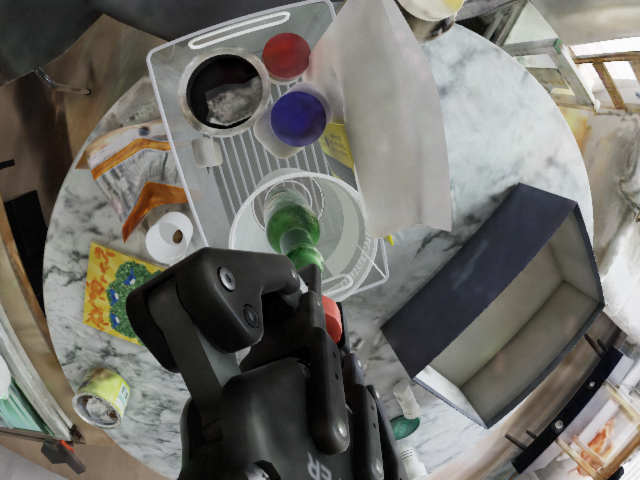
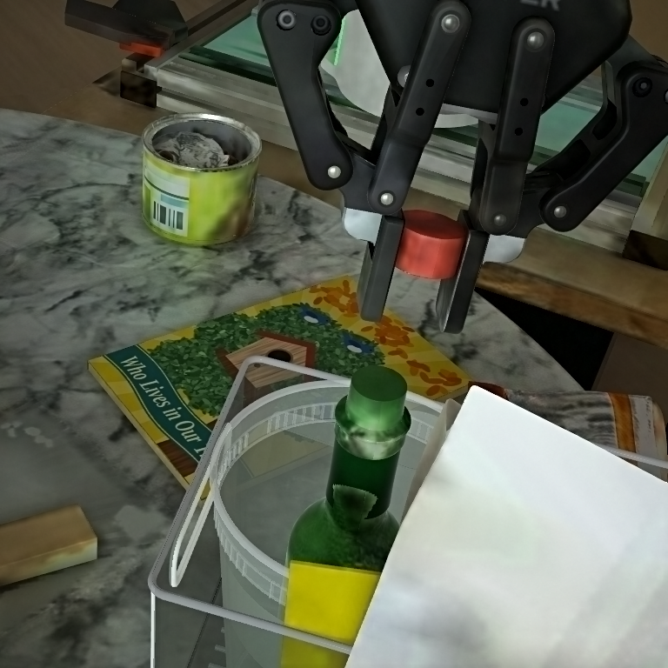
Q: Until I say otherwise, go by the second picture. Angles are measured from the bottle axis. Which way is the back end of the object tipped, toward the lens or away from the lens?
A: Away from the lens
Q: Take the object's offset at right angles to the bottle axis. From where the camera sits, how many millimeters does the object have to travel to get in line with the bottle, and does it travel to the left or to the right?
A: 6.5 mm, to the left
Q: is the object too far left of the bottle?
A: no
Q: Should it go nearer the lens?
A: Yes
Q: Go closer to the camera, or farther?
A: Closer.
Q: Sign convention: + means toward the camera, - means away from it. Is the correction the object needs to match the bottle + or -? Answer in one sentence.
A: The correction is +.
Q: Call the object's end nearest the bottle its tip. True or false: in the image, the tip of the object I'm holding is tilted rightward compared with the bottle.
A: False
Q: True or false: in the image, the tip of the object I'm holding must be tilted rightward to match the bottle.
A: True
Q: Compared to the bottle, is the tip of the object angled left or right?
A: Left.
